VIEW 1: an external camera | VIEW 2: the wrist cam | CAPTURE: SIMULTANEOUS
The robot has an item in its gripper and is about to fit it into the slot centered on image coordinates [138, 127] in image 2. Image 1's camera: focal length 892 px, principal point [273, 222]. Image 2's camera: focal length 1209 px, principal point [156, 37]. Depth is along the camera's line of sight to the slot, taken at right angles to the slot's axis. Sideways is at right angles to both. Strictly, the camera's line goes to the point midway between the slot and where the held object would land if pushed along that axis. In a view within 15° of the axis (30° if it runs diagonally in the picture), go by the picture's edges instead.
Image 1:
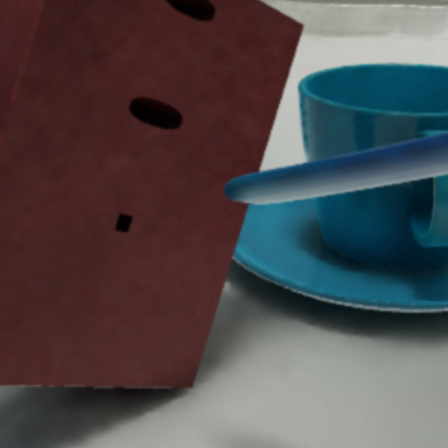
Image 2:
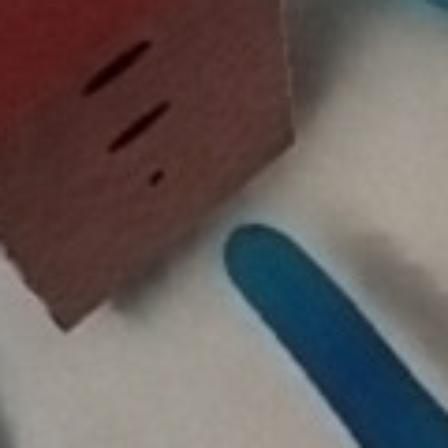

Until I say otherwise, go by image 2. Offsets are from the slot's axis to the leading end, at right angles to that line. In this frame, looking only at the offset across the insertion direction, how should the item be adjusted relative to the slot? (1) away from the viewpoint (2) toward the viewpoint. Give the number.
2
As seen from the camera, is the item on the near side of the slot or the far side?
far
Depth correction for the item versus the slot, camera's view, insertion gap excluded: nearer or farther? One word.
nearer
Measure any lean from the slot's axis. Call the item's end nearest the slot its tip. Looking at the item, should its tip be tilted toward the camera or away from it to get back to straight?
toward
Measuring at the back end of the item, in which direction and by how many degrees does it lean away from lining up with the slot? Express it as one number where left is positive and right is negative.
+2.4°
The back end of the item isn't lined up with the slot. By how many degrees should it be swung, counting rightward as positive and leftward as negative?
+2.4°
